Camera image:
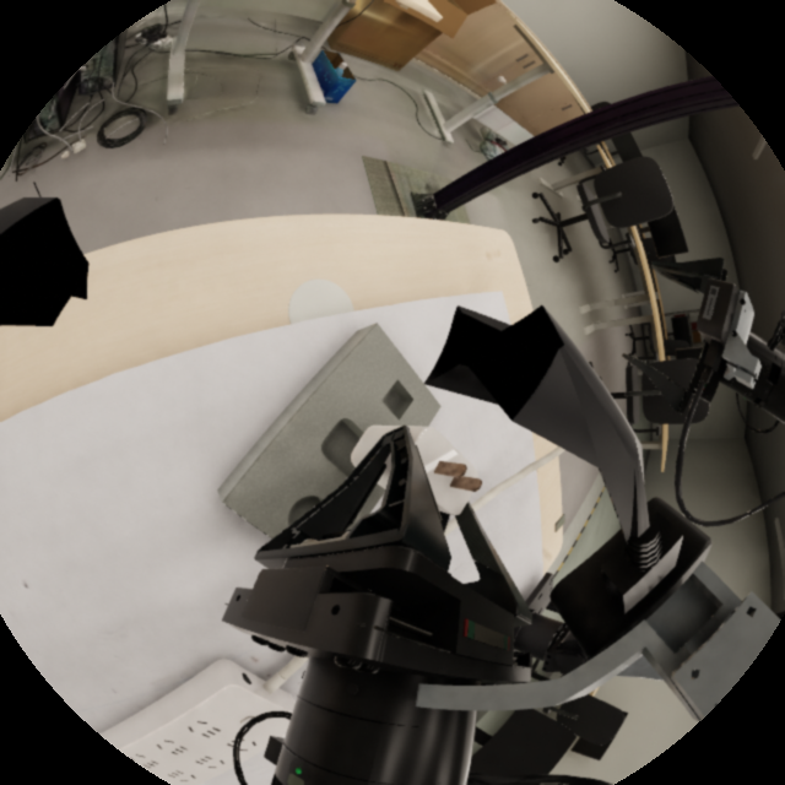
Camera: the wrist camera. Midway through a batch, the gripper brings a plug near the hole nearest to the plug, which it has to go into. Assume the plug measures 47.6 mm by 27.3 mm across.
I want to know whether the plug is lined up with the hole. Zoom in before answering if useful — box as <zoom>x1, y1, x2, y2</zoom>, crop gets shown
<zoom>220, 310, 490, 580</zoom>
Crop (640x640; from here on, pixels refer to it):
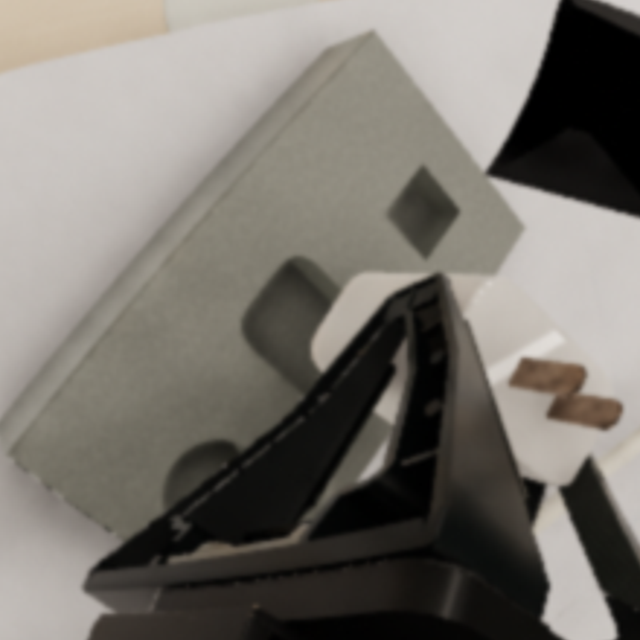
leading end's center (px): [394, 362]
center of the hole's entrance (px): [326, 345]
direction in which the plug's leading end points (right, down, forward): [-0.57, 0.07, 0.81]
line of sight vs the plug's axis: 35°
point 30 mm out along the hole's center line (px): [393, 361]
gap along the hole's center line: 20.4 mm
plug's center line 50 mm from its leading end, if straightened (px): [546, 395]
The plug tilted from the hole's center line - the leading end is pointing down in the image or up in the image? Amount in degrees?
down, 1°
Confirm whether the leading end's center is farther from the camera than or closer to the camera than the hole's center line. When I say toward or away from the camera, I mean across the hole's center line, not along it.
farther
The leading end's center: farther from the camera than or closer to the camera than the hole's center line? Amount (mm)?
farther, 7.8 mm
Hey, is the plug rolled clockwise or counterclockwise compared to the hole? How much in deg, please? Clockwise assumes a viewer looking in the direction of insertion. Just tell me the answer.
counterclockwise, 5°
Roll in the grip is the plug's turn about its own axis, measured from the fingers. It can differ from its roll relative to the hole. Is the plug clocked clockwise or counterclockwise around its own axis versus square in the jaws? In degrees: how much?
counterclockwise, 5°
